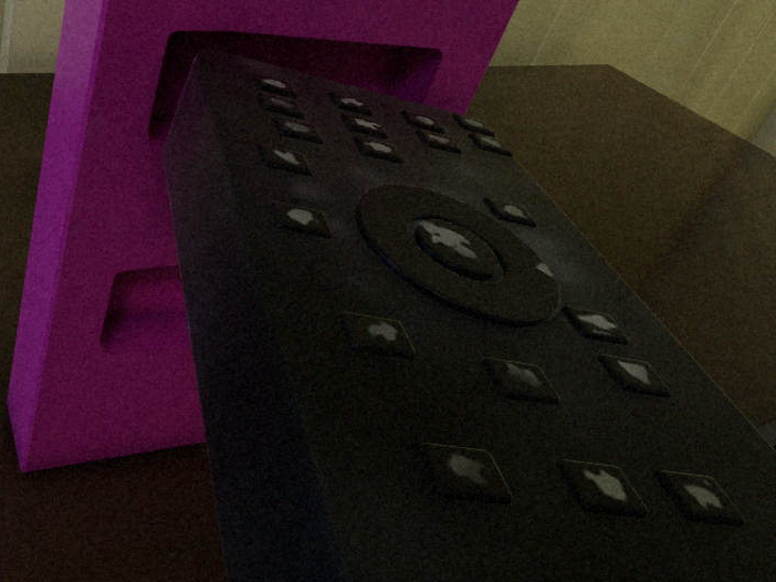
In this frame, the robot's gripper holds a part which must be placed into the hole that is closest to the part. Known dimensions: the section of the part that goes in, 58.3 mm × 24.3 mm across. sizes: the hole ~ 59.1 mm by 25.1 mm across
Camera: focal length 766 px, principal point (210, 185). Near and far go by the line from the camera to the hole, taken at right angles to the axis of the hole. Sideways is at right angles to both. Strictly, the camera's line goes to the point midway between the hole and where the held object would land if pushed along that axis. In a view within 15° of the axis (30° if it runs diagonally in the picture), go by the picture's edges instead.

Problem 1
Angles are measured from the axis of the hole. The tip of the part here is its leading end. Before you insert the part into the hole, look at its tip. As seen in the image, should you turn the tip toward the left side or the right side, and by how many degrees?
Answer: The left side, 8 degrees

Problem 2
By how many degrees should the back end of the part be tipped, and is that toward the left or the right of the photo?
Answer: 8°, toward the right.

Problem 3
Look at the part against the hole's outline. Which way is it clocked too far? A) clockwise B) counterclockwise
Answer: A

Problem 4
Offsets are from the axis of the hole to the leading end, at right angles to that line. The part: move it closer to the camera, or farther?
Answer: Closer

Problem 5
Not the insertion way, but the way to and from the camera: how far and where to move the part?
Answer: 3 mm closer to the camera

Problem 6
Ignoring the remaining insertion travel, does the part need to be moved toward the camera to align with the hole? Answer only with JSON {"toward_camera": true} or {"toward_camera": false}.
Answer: {"toward_camera": true}

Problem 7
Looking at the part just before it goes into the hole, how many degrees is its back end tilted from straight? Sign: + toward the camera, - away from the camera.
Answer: +12°

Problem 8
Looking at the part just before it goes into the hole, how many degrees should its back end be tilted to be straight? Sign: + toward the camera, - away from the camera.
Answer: -12°

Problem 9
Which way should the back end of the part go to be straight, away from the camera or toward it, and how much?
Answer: Away from the camera, 12 degrees.
